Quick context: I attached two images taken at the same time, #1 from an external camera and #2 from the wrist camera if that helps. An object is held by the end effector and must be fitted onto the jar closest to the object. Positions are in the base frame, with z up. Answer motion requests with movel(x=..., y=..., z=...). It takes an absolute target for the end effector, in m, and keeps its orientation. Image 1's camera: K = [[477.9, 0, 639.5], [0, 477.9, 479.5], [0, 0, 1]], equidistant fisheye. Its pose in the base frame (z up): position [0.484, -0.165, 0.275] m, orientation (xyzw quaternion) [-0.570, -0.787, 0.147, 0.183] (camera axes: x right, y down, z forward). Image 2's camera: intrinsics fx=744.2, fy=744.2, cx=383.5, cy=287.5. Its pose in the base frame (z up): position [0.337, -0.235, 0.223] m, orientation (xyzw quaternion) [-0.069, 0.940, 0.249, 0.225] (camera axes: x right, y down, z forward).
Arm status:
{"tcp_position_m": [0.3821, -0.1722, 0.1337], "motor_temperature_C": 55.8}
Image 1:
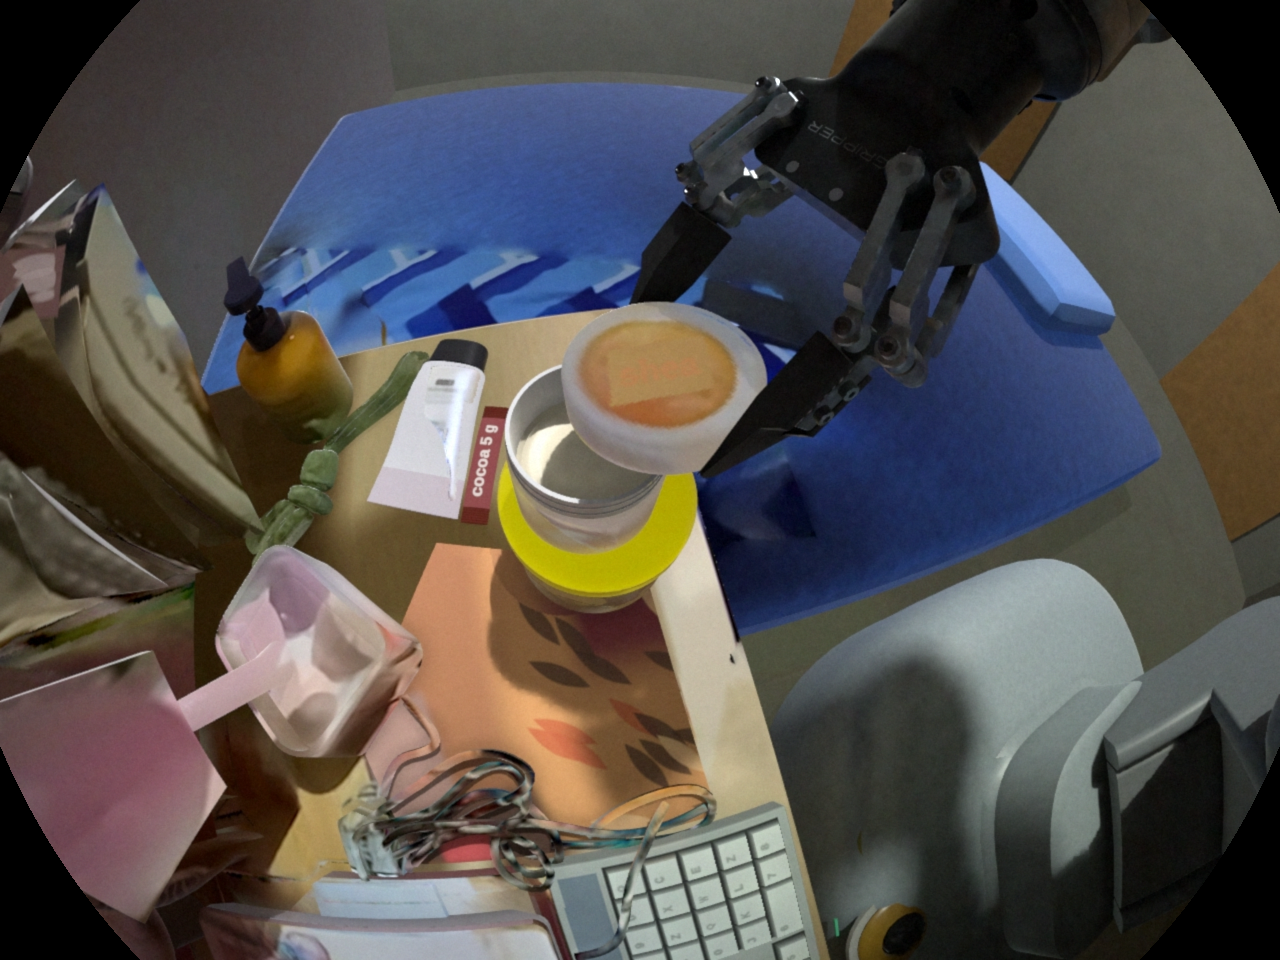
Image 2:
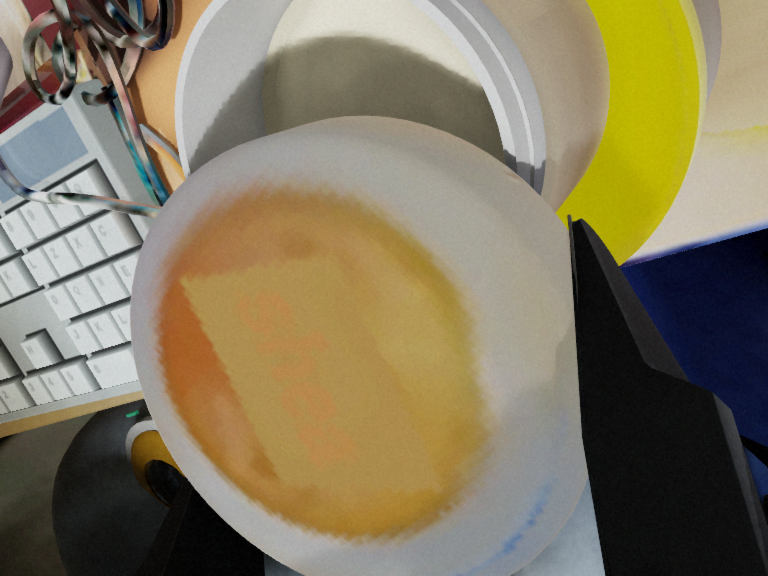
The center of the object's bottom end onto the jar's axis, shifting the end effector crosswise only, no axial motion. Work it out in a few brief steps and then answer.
Now at [0.3821, -0.1722, 0.1337]
Move by [0.0150, -0.0218, 0.0000]
x: 0.3821 + 0.0150 = 0.3971
y: -0.1722 - 0.0218 = -0.1940
z: 0.1337 + 0.0000 = 0.1337
Answer: movel(x=0.3971, y=-0.1940, z=0.1337)
